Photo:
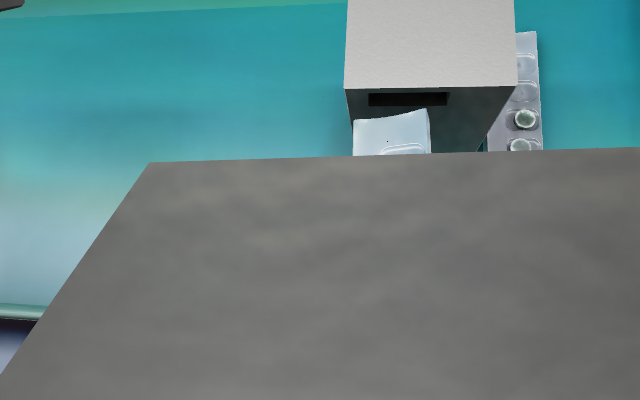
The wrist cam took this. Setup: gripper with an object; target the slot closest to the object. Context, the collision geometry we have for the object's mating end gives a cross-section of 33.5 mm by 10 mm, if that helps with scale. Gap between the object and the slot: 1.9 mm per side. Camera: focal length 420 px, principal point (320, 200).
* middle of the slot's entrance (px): (407, 99)
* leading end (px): (390, 119)
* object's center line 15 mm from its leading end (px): (391, 148)
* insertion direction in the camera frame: [0.06, -0.97, 0.23]
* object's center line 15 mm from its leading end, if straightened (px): (390, 149)
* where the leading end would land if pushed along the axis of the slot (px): (391, 97)
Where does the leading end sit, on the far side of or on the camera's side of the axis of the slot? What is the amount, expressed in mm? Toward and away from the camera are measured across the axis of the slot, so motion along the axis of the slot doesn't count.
camera's side, 2.7 mm
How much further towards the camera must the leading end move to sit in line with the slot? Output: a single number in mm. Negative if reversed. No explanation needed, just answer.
-2.7
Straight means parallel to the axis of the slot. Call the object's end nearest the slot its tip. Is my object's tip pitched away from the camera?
Yes.
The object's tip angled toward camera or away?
away
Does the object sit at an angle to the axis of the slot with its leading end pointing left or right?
left
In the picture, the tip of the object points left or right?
left
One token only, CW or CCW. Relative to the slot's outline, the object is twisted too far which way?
CCW
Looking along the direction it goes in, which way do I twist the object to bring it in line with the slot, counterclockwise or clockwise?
Twist it 13° clockwise.
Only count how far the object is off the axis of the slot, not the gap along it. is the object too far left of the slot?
yes
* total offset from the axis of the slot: 8.0 mm
